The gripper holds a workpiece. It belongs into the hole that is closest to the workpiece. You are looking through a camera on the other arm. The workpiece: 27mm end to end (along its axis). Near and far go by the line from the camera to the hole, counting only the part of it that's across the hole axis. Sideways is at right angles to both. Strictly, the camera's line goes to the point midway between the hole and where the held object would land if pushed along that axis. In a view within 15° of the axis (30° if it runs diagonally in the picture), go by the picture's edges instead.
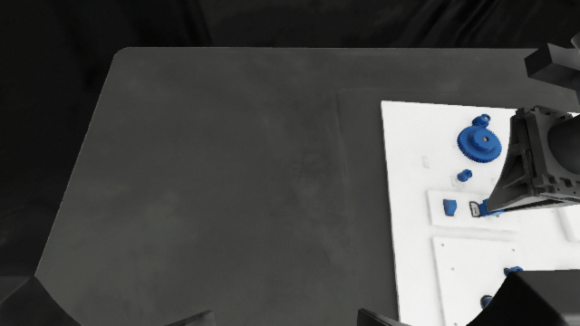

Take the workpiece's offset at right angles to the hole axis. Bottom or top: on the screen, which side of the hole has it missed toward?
bottom

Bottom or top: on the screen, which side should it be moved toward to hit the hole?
top

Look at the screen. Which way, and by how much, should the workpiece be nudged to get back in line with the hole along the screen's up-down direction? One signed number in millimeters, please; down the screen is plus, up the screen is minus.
-5.5 mm

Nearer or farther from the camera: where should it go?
nearer

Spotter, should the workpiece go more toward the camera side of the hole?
Yes

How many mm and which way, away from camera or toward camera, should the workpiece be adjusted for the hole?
4.9 mm toward the camera.
